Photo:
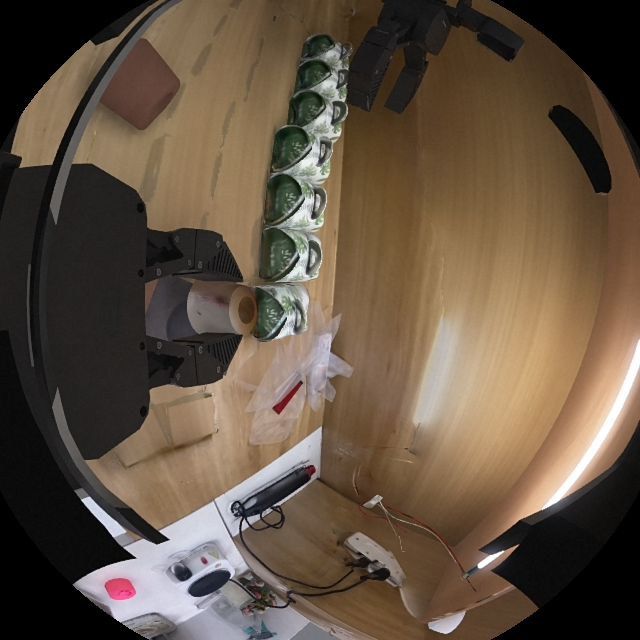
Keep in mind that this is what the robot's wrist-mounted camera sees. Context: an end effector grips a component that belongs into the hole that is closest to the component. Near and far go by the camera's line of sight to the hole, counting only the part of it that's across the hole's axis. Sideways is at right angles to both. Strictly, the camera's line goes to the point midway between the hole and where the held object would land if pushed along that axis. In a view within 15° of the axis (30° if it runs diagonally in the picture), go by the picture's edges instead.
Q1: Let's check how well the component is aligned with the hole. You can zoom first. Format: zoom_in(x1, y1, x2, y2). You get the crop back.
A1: zoom_in(80, 200, 270, 390)
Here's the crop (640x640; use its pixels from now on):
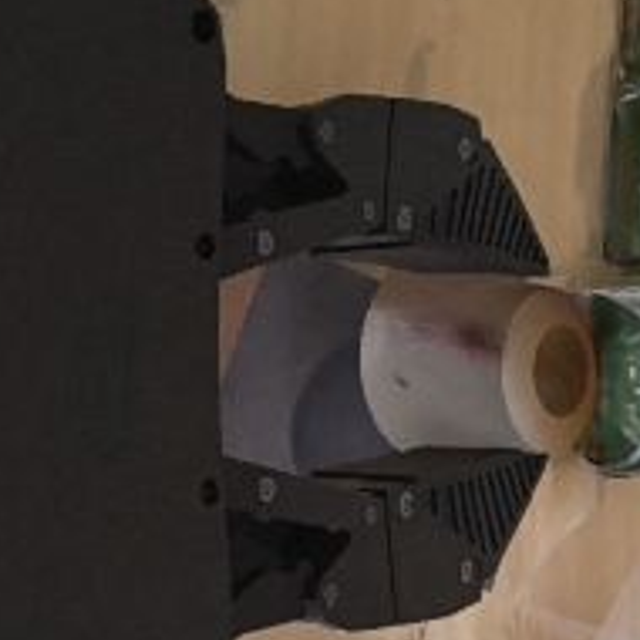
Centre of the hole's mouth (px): [379, 429]
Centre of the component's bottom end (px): [432, 357]
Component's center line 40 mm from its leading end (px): [552, 356]
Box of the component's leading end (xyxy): [356, 256, 496, 459]
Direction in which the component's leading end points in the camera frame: [-0.94, -0.03, 0.33]
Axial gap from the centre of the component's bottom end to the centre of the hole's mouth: 21.4 mm
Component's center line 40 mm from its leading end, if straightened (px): [511, 390]
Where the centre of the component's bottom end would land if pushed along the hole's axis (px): [399, 343]

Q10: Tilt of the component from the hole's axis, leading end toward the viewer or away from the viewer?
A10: Toward

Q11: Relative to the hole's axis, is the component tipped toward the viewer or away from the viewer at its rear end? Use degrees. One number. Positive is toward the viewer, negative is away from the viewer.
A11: -12

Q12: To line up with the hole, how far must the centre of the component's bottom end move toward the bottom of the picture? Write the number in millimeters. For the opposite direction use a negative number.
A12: 24.1
